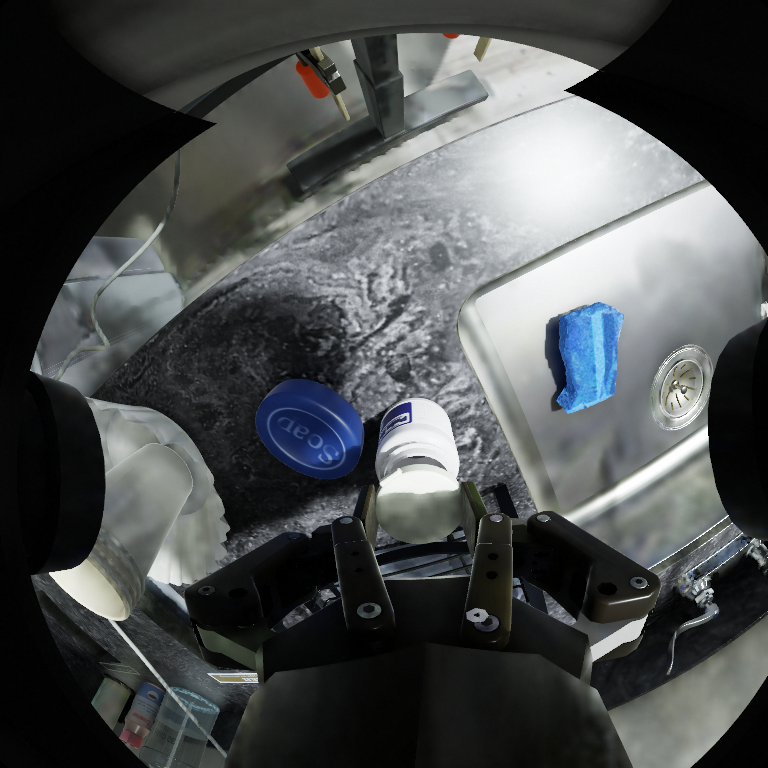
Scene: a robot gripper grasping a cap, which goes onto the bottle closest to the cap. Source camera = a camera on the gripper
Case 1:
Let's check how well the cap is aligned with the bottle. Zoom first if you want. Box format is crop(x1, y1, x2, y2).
crop(340, 430, 510, 600)
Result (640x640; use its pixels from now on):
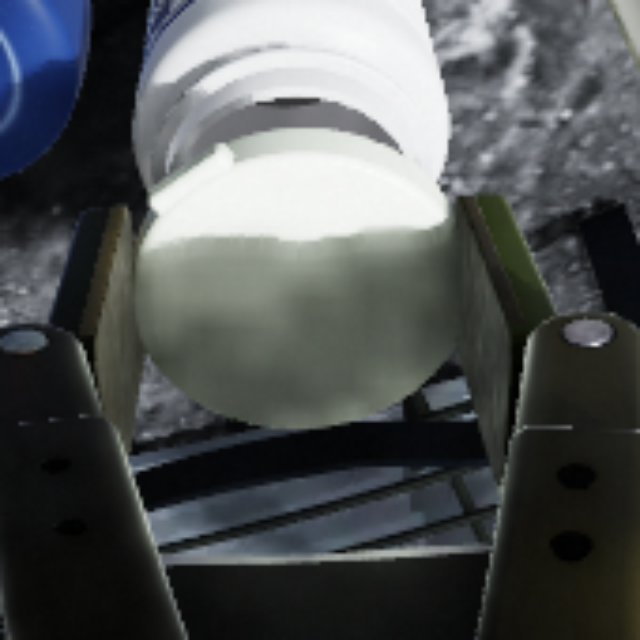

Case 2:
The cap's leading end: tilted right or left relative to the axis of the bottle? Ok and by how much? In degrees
1 degree right

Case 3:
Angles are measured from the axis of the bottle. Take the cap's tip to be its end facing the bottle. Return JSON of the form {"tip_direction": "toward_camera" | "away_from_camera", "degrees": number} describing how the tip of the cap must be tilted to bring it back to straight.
{"tip_direction": "toward_camera", "degrees": 4}

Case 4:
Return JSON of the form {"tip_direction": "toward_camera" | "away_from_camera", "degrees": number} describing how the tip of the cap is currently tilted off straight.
{"tip_direction": "away_from_camera", "degrees": 4}

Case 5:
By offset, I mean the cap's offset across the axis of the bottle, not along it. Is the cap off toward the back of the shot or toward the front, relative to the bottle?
Toward the front

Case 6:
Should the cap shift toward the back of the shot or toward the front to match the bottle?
Toward the back

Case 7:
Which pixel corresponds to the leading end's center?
[299, 270]

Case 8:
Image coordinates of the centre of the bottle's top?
[293, 197]

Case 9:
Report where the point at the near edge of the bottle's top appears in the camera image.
[287, 86]

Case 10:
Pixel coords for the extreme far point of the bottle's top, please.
[299, 297]

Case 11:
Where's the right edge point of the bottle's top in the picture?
[424, 188]

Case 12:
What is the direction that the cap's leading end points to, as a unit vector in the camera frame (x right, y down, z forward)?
[0.07, -0.28, 0.96]

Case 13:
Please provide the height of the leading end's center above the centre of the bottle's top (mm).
19.0

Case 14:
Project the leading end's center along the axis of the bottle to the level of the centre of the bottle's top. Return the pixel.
[295, 188]

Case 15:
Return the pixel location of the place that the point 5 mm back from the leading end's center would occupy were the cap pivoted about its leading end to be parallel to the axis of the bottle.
[300, 294]
